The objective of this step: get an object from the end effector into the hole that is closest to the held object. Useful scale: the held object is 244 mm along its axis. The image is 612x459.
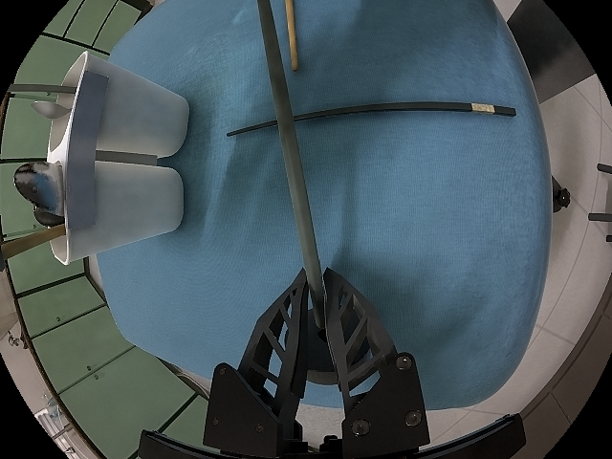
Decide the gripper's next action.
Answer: Swing the object's back end 3.0° closer to the camera, pivoting on its leading end. Shift the object 2.2 mm right and 3.9 mm farther from the camera. Then slide it straight in.
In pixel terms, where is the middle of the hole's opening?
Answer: [328, 333]
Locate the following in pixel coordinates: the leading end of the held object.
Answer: [323, 325]
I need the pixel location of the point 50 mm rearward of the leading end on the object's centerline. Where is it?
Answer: [309, 252]
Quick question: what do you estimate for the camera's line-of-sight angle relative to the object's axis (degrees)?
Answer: 45.1°
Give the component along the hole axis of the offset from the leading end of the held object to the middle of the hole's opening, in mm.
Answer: 13.6 mm
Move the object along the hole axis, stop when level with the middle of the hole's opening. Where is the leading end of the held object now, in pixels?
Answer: [325, 339]
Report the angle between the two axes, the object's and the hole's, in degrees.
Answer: 3.1°
